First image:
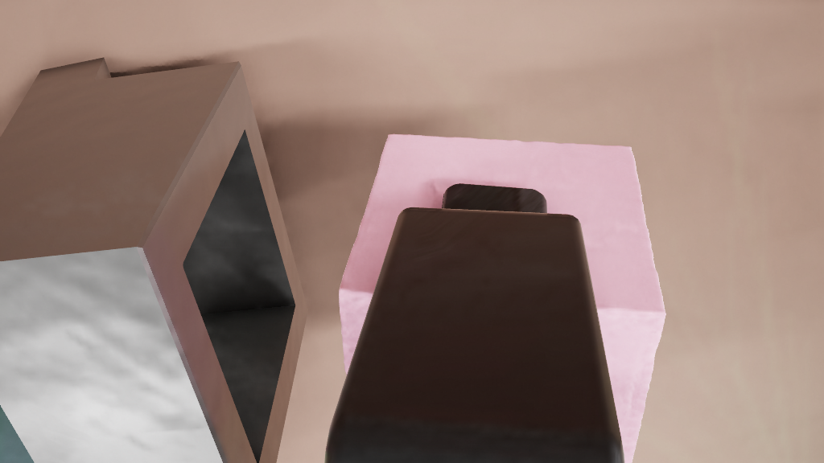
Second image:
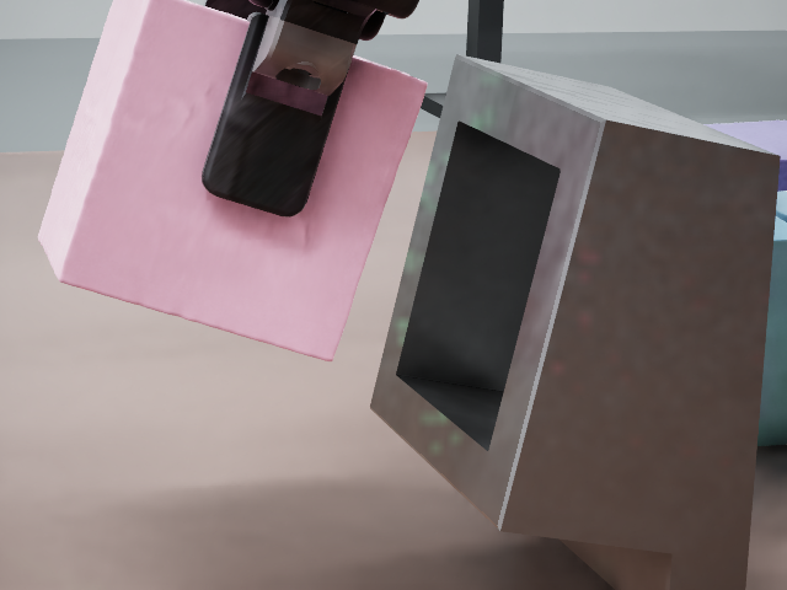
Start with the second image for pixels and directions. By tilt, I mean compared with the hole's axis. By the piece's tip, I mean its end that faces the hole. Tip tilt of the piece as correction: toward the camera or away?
As correction, the tip should be tilted 6° away from the camera.
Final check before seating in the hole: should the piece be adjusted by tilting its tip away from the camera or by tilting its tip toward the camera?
It should be adjusted by tilting its tip 6° away from the camera.
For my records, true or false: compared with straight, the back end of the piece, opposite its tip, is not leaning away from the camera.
False
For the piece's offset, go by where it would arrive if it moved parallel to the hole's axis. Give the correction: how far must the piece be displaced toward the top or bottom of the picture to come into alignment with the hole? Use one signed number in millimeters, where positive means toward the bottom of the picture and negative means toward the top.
+11.5 mm
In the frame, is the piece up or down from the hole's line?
It's up from the line in the frame.
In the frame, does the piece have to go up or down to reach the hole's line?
It has to go down in the frame.
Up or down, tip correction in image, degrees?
Up 7°
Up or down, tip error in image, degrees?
Down 7°
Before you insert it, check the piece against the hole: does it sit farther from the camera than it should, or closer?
Closer
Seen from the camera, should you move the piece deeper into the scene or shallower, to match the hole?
Deeper
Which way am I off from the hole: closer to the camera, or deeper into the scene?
Closer to the camera.
